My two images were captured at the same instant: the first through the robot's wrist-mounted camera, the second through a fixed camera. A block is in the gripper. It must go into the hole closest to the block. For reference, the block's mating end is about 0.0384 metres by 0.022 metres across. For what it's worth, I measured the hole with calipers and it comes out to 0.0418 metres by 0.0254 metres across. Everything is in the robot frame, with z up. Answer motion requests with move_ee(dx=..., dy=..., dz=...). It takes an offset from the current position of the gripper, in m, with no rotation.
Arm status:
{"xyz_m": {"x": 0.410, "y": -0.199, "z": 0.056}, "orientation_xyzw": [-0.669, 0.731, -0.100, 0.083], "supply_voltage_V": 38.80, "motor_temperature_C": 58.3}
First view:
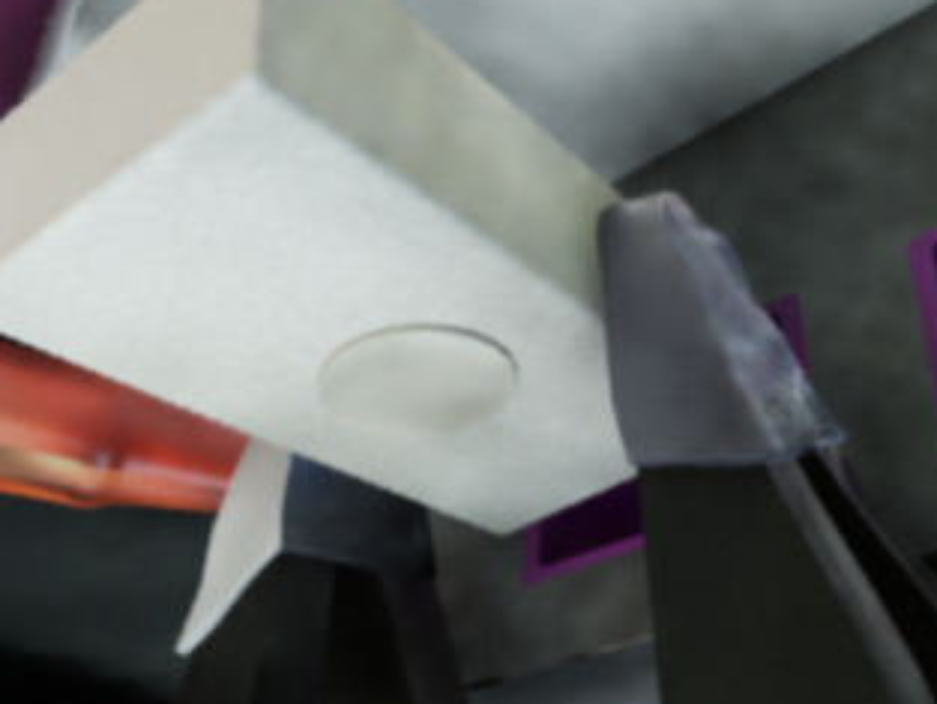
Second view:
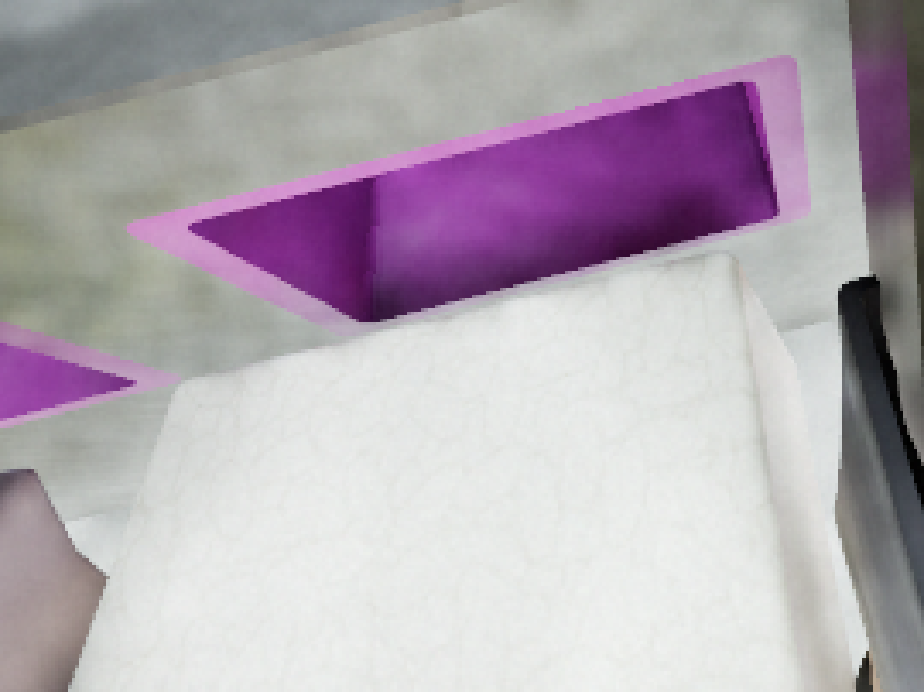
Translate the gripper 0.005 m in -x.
move_ee(dx=-0.005, dy=0.000, dz=0.000)
